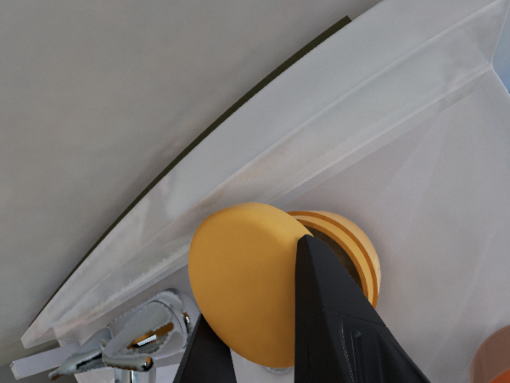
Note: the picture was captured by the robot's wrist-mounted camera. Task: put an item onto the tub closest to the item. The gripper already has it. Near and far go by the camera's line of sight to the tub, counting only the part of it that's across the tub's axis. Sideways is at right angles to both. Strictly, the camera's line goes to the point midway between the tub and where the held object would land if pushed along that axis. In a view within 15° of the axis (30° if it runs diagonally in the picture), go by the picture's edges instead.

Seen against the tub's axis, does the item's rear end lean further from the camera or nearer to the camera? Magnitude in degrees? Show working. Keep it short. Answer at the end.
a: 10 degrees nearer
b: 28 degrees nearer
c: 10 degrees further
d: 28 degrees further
If it were straight, the item would be seen about 36° from end-on
It's seen about 46° from end-on
Its rear end leans 46 - 36 = 10° further from the camera, so its leading end points nearer to the camera
Final answer: c
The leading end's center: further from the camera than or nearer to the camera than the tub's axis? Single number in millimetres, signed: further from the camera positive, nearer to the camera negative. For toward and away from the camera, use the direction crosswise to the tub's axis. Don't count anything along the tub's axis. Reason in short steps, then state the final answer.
Leading end at (262, 285), tub at (293, 294)
Gap along the axis ≈ 6.2 mm
Pushed straight on, it lands at (269, 280)
Its miss has a component of 11.1 px further from the camera
Scale that way ≈ 1.88 px/mm
Offset = 11.1 / 1.88 = 5.9 mm
Final answer: +5.9
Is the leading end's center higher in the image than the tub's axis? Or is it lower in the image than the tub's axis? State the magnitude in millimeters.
Higher, 11.3 mm
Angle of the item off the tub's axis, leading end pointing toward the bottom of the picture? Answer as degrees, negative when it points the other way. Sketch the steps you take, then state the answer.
Leading end at (262, 285)
10 mm back along its center line: (247, 294)
If it were straight, that would be at (250, 292)
The difference has a component of 0.1 px toward the bottom of the picture
At about 2.43 px/mm, that's 0.1 / 2.43 = 0.0 mm
Its rear end leans asin(0.0 / 10) = 0° that way
Final answer: 0
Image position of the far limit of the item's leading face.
(223, 314)
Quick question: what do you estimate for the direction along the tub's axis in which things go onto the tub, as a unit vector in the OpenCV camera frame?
[0.55, -0.18, 0.81]
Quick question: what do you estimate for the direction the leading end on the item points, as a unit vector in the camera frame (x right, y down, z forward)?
[0.65, -0.28, 0.71]
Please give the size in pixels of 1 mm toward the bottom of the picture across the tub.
2.3
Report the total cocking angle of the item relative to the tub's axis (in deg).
10 degrees
